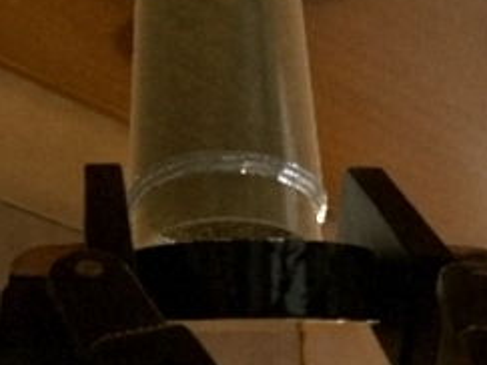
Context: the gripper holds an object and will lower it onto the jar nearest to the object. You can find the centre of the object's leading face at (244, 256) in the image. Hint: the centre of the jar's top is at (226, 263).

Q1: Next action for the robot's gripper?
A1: Tilt the object's rear end 19.4° nearer to the camera, pivoting on its leading end. Move the object 3 mm to the left and 26 mm further from the camera. Then guide it straight on.
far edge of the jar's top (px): (228, 302)
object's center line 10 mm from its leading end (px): (246, 312)
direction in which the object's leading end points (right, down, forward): [0.00, -0.95, 0.30]
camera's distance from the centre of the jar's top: 19.0 cm
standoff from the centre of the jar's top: 11 mm
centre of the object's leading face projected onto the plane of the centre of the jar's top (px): (241, 202)
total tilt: 19.4°
